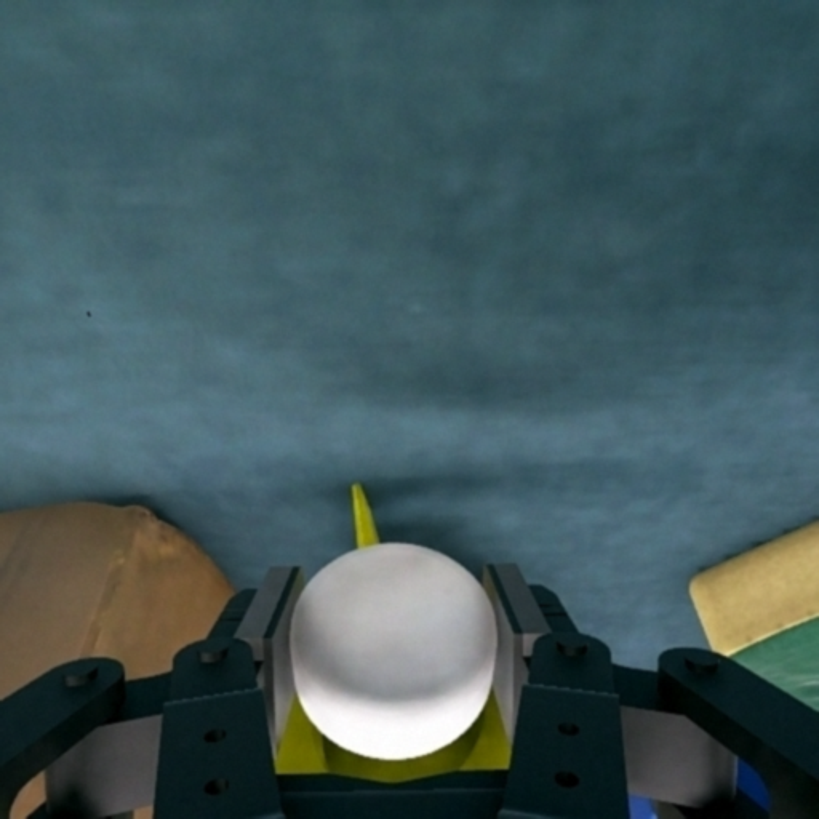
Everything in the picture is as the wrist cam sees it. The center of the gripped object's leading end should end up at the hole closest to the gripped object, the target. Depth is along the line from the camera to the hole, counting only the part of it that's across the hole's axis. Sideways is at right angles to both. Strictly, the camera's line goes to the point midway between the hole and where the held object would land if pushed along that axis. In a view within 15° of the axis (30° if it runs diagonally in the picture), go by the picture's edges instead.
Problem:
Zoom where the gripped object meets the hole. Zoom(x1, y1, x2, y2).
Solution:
zoom(250, 429, 640, 819)
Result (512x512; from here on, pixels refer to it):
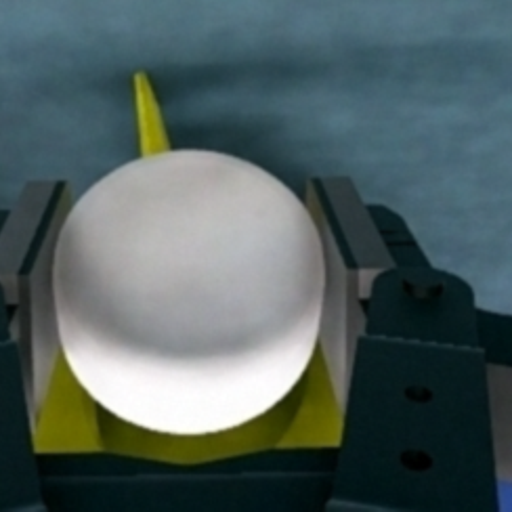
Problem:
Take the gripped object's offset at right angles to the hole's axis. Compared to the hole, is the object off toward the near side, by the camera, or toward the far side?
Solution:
Toward the near side, 4 mm.
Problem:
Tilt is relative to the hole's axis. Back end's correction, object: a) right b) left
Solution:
b
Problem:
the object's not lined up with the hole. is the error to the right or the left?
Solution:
to the right
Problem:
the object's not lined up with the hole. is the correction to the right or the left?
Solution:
to the left
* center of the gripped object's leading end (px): [189, 302]
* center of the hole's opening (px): [193, 360]
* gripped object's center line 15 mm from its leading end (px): [189, 245]
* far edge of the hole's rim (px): [148, 269]
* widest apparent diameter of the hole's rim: 244 px
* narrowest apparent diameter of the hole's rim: 218 px
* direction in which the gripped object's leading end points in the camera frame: [-0.02, 0.78, 0.62]
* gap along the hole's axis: 25 mm
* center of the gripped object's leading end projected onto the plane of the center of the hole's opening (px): [221, 369]
